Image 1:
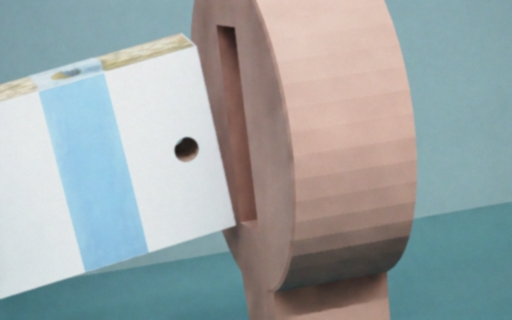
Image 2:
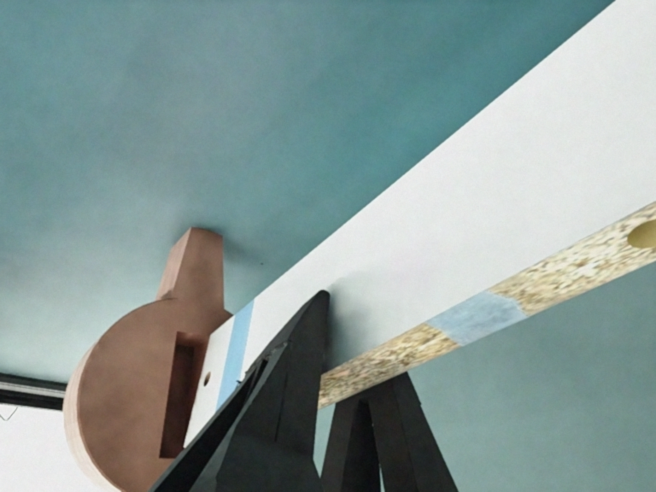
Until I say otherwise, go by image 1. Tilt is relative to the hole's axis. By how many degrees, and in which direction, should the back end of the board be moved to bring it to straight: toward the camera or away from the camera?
3°, toward the camera
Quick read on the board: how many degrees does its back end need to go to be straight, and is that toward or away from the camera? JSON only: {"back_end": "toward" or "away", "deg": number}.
{"back_end": "toward", "deg": 3}
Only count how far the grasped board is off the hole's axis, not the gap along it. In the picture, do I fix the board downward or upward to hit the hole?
Fix it downward in the picture.
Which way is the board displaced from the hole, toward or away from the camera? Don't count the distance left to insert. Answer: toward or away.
away
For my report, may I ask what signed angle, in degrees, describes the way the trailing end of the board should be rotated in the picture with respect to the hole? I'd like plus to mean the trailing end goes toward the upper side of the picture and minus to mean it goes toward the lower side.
+8°
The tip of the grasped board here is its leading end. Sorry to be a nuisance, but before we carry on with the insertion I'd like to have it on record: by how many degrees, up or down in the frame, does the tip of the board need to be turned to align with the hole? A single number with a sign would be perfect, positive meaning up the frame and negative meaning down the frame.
-8°
